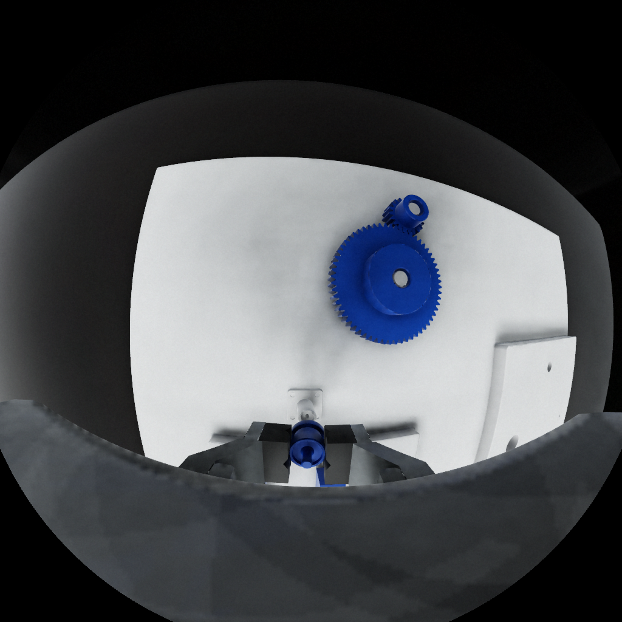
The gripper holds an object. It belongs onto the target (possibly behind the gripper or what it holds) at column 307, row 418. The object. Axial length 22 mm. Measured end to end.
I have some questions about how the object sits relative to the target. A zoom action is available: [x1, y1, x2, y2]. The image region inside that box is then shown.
[250, 400, 350, 500]
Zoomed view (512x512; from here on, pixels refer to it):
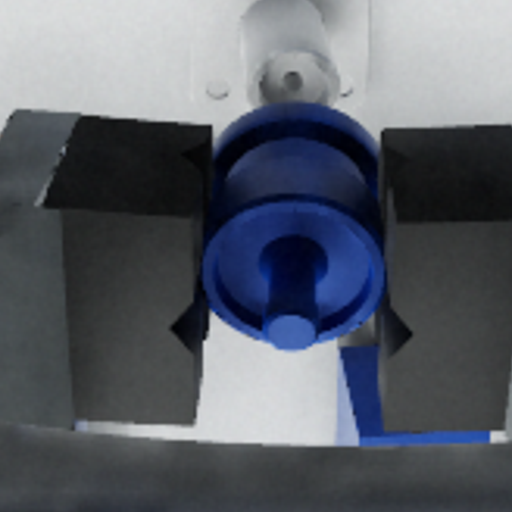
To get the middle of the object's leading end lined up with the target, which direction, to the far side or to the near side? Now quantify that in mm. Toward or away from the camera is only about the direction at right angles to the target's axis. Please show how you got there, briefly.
Leading end at [295, 177], target at [294, 91]
Gap along the axis ≈ 9.7 mm
Pushed straight on, it lands at [286, 128]
Its miss has a component of 34.8 px to the far side
Scale that way ≈ 10.07 px/mm
Offset = 34.8 / 10.07 = 3.5 mm
Answer: Near side, 3.5 mm
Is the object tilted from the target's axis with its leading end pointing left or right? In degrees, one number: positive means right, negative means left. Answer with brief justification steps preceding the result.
Leading end at [295, 177]
20 mm back along its center line: [291, 315]
If it were straight, that would be at [322, 310]
The difference has a component of 31.3 px left
At about 15.37 px/mm, that's 31.3 / 15.37 = 2.0 mm
Its back end leans asin(2.0 / 20) = 6° that way, so its leading end points right
Answer: 6
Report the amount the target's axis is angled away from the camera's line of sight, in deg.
24°
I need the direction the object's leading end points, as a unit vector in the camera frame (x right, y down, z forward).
[0.00, 0.03, 1.00]
